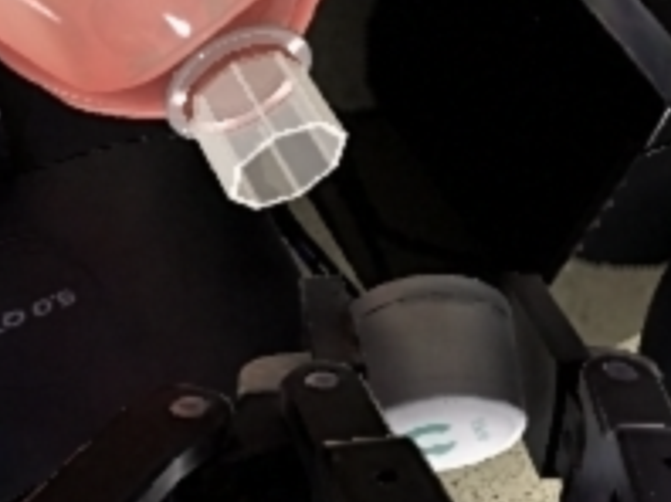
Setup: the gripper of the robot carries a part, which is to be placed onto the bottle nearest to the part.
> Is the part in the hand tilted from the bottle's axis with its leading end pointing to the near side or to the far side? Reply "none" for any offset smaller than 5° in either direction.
Far side
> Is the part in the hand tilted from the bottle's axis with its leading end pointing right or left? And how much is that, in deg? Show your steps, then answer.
Leading end at (425,322)
20 mm back along its center line: (438,421)
If it were straight, that would be at (480,416)
The difference has a component of 39.3 px left
At about 5.79 px/mm, that's 39.3 / 5.79 = 6.8 mm
Its tail end leans asin(6.8 / 20) = 20° that way, so its leading end points right
Answer: 20° right
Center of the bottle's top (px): (288,166)
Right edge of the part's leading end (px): (509,300)
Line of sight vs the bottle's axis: 61°
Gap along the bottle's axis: 41.1 mm
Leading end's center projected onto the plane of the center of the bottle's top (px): (319,151)
